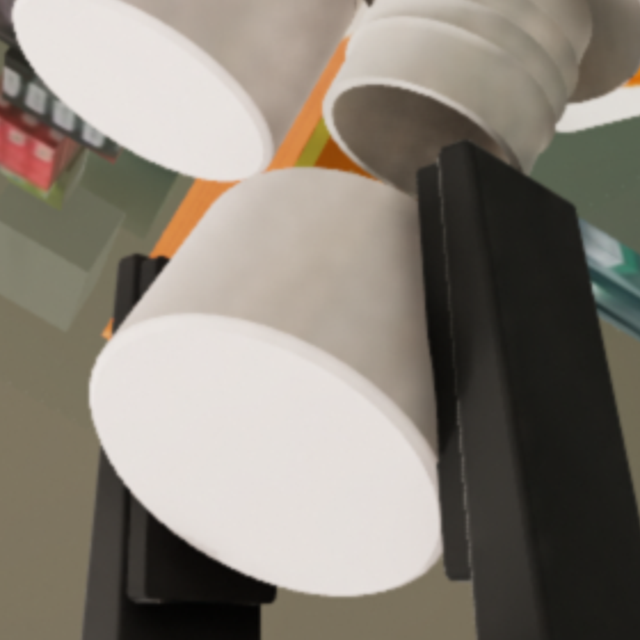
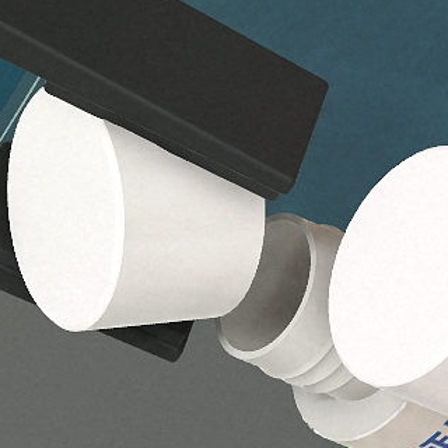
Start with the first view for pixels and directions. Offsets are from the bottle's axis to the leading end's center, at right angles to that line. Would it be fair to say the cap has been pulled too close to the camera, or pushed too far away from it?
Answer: pushed
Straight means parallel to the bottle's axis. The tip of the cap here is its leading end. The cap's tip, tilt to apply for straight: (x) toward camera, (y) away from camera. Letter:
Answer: x
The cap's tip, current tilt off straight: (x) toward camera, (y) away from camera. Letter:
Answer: y
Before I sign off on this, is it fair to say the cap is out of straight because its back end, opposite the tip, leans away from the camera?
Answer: No
